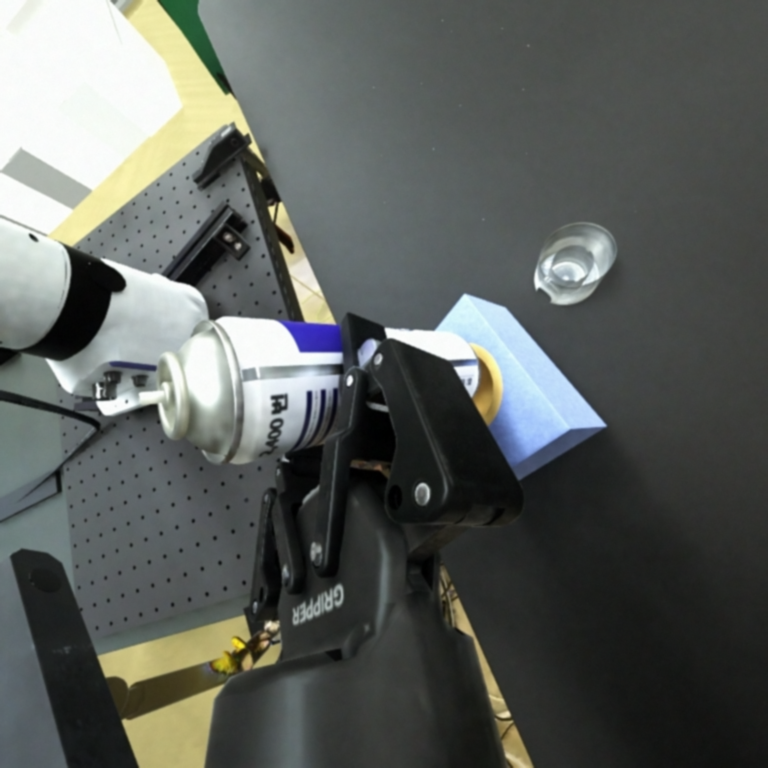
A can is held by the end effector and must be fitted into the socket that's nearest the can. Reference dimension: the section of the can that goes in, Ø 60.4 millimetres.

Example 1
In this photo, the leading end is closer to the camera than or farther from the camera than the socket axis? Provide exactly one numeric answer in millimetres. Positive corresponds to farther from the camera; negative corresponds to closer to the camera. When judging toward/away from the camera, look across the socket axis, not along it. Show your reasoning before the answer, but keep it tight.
Leading end at [445, 372], socket at [460, 389]
Gap along the axis ≈ 22.2 mm
Pushed straight in, it lands at [464, 374]
Its miss has a component of 2.7 px closer to the camera
Scale that way ≈ 0.99 px/mm
Offset = 2.7 / 0.99 = 2.7 mm
Answer: -2.7
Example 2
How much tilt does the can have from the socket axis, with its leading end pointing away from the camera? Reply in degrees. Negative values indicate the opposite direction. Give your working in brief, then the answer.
If it were straight, the can would be seen about 42° from end-on
It's seen about 34° from end-on
Its rear end leans 42 - 34 = 8° closer to the camera, so its leading end points farther from the camera
Answer: 8
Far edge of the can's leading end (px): [416, 371]
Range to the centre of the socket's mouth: 27.0 cm
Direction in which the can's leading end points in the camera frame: [0.70, -0.07, 0.71]
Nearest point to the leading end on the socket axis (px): [441, 388]
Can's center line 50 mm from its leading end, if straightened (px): [395, 367]
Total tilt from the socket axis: 11°
